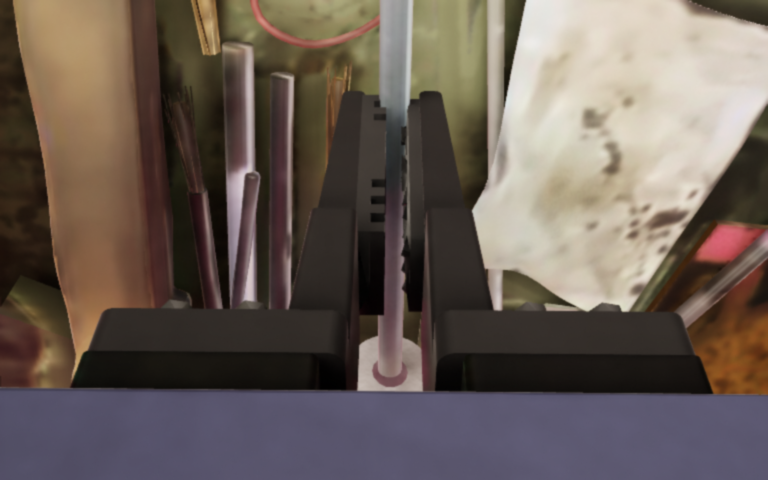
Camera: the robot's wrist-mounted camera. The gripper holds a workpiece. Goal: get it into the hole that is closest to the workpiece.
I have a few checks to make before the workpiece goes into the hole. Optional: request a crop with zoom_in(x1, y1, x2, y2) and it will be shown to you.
zoom_in(270, 270, 450, 450)
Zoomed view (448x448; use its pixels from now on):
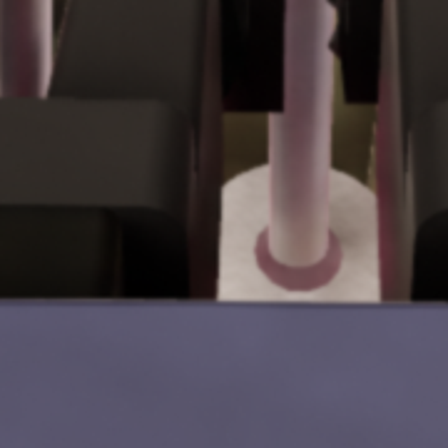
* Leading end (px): (298, 247)
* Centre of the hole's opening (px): (298, 253)
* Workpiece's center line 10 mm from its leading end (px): (298, 151)
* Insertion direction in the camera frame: [-0.08, 0.62, 0.78]
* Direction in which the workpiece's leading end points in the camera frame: [0.00, 0.84, 0.54]
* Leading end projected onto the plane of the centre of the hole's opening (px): (295, 263)
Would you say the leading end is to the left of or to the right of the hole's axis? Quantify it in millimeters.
0 mm
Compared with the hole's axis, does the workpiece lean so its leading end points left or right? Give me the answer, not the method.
Right
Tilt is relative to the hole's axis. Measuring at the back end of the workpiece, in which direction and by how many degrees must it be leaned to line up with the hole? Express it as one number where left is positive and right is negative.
-7°
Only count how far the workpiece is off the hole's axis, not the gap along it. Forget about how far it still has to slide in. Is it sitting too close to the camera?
Yes
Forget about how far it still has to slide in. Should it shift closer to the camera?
No
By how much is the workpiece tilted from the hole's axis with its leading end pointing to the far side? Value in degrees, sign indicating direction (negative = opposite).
-18
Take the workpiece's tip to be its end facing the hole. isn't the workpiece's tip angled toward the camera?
yes
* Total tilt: 20°
